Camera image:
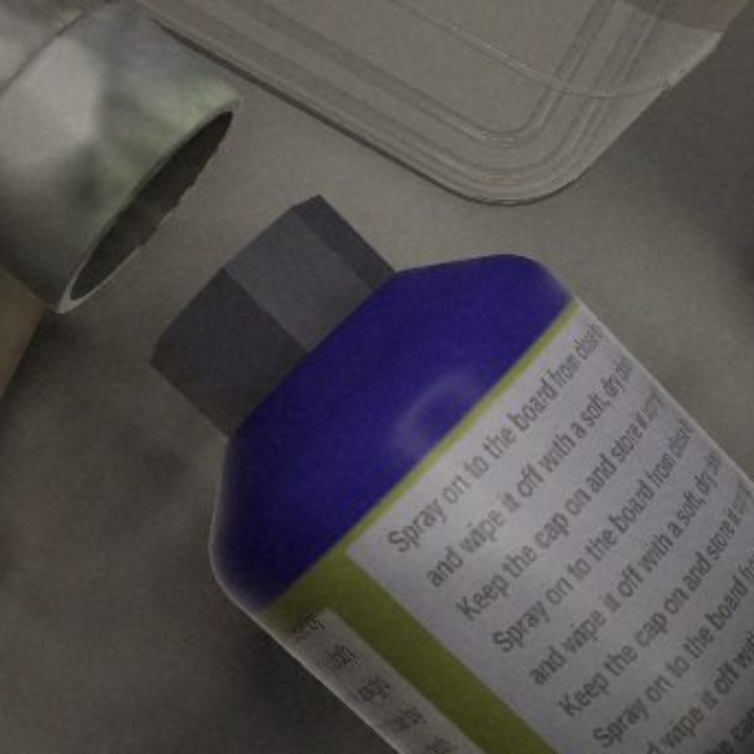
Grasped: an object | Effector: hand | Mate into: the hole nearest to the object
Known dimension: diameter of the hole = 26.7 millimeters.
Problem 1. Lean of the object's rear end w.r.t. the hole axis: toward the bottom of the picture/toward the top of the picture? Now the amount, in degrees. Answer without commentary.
5° down
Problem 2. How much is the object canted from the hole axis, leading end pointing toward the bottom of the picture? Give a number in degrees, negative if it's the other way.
-5
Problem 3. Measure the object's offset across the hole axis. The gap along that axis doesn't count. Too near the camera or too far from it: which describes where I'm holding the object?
Too near the camera.
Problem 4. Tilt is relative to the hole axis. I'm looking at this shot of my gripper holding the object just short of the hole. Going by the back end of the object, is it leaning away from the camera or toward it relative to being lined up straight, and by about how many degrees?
Toward the camera, 4°
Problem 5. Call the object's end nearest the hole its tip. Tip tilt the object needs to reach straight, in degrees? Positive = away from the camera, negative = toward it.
-4°
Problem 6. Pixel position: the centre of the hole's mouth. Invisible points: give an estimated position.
(152, 206)
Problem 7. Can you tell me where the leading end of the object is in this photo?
(234, 278)
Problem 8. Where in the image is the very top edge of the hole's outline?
(232, 111)
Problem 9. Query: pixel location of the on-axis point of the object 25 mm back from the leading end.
(402, 443)
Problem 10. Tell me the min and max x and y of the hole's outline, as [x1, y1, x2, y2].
[69, 110, 232, 300]
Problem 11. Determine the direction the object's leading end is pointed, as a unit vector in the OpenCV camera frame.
[-0.69, -0.69, -0.21]
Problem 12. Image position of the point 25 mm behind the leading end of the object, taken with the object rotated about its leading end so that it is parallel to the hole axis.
(414, 428)
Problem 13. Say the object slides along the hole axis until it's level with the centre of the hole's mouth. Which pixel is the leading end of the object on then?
(144, 203)
